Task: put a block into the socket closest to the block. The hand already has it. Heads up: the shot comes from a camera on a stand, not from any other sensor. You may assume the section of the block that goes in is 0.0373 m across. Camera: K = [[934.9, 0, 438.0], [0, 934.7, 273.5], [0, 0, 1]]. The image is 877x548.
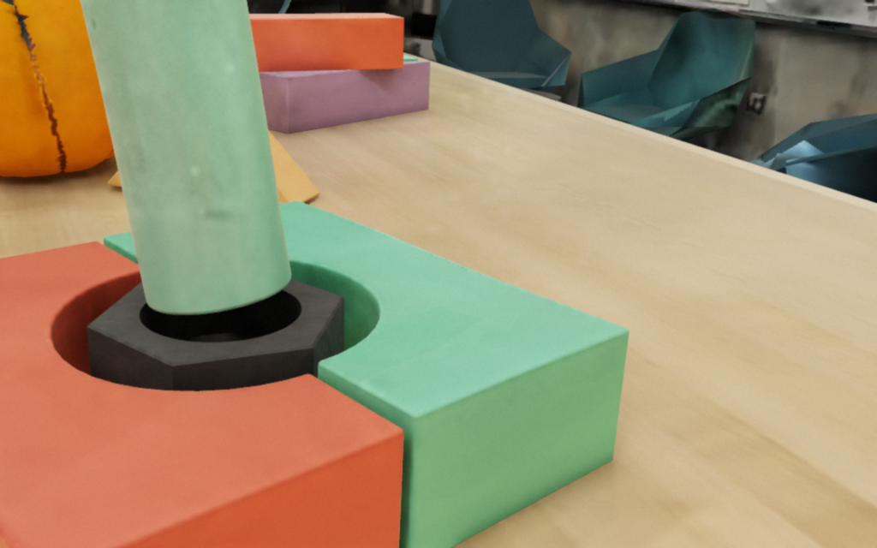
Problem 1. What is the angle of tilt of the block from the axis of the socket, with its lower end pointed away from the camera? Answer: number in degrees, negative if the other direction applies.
-4

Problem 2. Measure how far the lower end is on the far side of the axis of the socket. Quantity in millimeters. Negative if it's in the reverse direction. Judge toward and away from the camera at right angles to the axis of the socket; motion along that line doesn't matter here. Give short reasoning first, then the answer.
Lower end at (220, 290), socket at (221, 309)
Gap along the axis ≈ 5.6 mm
Pushed straight in, it lands at (221, 310)
Its miss has a component of 0.8 px closer to the camera
Scale that way ≈ 1.45 px/mm
Offset = 0.8 / 1.45 = 0.6 mm
=> -0.6

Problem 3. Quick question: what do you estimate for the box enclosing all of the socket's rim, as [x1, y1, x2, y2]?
[139, 281, 301, 342]

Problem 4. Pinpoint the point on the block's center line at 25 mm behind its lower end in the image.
(202, 197)

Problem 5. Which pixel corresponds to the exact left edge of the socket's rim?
(139, 313)

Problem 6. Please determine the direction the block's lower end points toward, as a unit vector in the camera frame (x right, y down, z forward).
[0.11, 0.94, 0.31]

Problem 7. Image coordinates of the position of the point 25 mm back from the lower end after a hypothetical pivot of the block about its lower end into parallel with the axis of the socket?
(216, 197)
